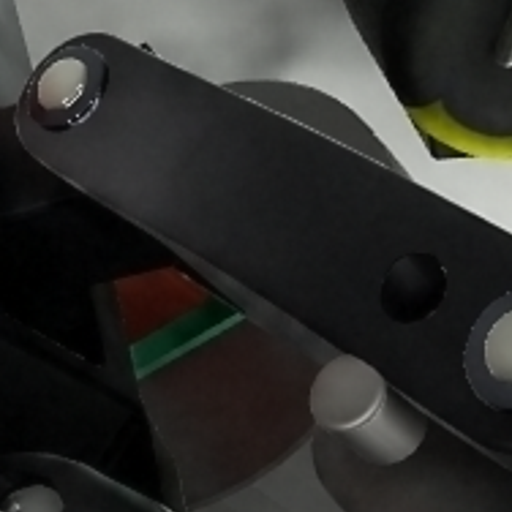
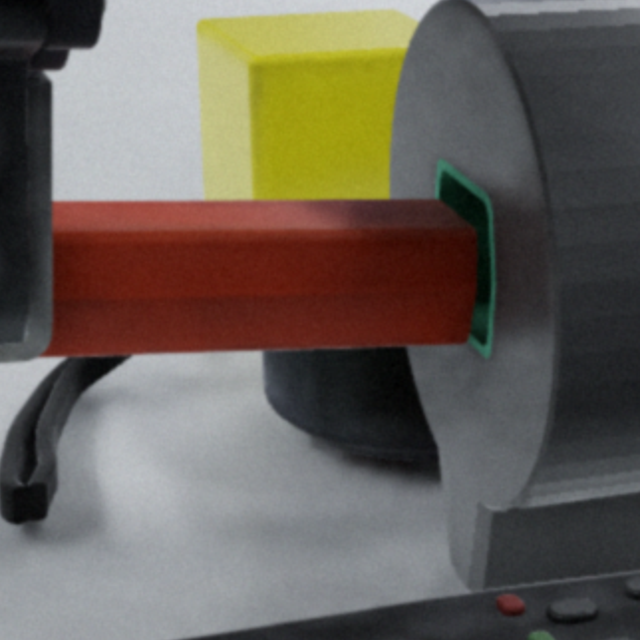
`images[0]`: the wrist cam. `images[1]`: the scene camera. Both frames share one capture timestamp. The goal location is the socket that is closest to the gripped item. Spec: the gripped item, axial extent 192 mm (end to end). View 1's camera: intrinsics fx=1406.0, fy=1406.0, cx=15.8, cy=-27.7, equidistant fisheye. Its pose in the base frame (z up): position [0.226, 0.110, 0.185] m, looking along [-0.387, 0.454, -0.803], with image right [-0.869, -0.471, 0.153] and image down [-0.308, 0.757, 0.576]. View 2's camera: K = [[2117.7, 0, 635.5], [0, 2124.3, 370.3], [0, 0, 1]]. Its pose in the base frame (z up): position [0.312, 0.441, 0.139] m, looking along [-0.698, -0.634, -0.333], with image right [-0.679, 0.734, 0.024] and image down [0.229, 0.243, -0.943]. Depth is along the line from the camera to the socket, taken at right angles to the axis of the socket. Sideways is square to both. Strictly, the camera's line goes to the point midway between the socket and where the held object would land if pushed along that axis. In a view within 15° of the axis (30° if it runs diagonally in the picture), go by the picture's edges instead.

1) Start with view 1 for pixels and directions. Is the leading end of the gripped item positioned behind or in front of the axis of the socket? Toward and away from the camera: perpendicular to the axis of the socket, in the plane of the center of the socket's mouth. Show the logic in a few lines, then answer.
View 1: leading end at [148, 282], socket at [174, 285]
View 2: leading end at [453, 270], socket at [463, 256]
Let g be the gap along the axis, d the offset away from view 1's camera, and s the offset downward in view 1
s ≈ 2.2 mm
In view 1 it looks 3.2 mm out along the axis: 0.7 g + 0.72 d - 0.01 s = 3.2
In view 2 it looks 1.6 mm out along the axis: 0.95 g - 0.04 d - 0.31 s = 1.6
Solving: g = 2.5 mm, d = 2.1 mm
=> behind
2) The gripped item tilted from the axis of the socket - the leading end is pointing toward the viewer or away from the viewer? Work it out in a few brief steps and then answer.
If it were straight, the gripped item would be seen about 45° from end-on
It's seen about 41° from end-on
Its rear end leans 45 - 41 = 4° toward the viewer, so its leading end points away from the viewer
=> away
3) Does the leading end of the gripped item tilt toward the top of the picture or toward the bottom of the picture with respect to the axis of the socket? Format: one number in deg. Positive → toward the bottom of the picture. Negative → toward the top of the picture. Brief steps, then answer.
Leading end at [148, 282]
10 mm back along its center line: [111, 256]
If it were straight, that would be at [110, 251]
The difference has a component of 3.2 px toward the bottom of the picture
At about 7.0 px/mm, that's 3.2 / 7.0 = 0.5 mm
Its rear end leans asin(0.5 / 10) = 3° that way, so its leading end points toward the top of the picture
=> -3
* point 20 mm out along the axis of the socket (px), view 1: [98, 220]
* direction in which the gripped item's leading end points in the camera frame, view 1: [0.60, 0.53, 0.60]
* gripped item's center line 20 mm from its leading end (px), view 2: [317, 273]
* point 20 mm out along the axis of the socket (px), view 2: [327, 269]
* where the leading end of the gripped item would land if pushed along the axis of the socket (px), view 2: [469, 269]
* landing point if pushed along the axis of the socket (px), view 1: [157, 290]
